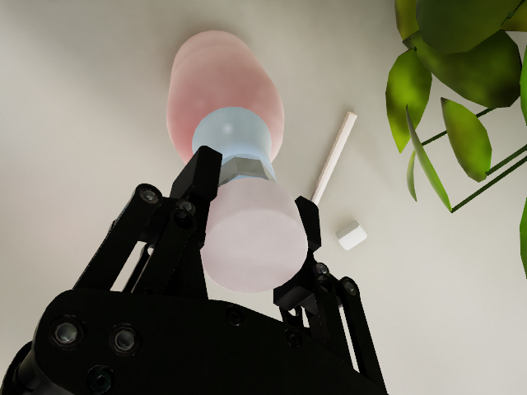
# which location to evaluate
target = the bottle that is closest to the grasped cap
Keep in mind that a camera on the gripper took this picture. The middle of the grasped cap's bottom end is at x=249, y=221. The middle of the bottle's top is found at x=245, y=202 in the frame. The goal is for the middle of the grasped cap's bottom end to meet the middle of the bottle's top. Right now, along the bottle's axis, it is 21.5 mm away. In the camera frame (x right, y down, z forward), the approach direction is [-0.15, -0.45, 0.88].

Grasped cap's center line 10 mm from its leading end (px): x=252, y=241
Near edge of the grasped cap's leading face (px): x=238, y=178
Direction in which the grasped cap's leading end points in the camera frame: [-0.12, -0.52, 0.85]
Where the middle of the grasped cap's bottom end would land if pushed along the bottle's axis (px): x=241, y=189
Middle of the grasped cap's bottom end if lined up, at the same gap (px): x=253, y=235

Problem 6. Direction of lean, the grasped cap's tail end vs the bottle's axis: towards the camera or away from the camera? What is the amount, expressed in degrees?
4 degrees away

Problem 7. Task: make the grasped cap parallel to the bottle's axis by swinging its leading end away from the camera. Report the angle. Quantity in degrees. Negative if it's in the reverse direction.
4

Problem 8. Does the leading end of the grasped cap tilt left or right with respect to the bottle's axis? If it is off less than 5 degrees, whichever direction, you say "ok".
ok

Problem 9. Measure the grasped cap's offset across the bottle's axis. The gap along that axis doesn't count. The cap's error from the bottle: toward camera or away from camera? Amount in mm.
Toward camera, 5 mm.

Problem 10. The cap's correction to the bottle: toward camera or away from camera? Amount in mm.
Away from camera, 5 mm.
